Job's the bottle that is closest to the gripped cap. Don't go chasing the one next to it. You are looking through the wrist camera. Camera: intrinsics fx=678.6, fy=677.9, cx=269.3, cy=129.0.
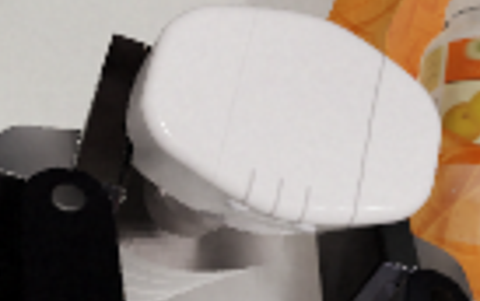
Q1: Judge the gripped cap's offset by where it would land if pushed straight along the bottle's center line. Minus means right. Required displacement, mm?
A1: 3.6 mm
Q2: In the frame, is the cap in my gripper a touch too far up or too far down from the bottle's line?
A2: up
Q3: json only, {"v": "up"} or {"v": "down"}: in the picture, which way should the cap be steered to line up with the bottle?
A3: {"v": "down"}
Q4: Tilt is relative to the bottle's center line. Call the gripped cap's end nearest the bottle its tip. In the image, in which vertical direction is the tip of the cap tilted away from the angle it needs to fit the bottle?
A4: Up
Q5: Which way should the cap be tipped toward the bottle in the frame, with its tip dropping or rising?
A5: dropping
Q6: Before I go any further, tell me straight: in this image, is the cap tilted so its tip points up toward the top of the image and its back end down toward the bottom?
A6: Yes
